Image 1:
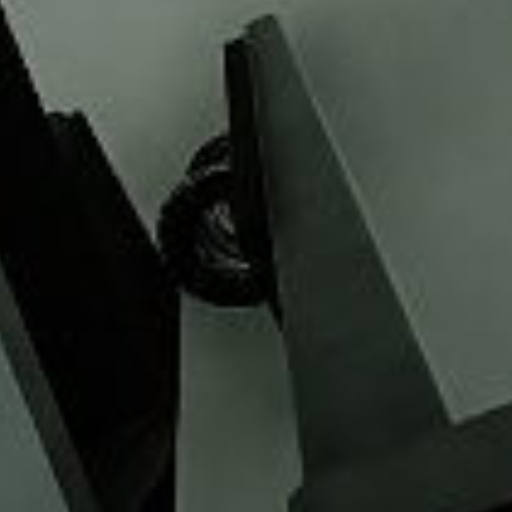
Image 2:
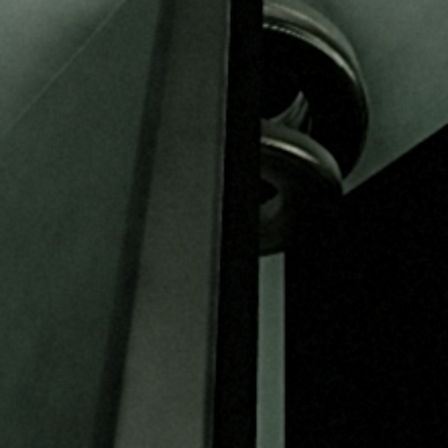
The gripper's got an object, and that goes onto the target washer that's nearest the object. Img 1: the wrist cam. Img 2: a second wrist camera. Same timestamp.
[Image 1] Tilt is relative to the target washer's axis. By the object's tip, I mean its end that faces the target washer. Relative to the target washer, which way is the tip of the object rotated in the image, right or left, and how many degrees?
Left, 19 degrees
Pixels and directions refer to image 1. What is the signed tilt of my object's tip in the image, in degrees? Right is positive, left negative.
-19°
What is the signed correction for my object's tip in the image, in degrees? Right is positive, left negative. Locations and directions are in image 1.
19°
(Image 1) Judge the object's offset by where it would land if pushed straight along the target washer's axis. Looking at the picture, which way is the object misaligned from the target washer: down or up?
Down
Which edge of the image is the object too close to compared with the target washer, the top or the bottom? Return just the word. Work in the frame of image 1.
bottom
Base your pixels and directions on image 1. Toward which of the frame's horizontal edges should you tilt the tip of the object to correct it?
Toward the bottom edge
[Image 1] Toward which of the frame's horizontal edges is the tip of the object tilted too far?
Toward the top edge
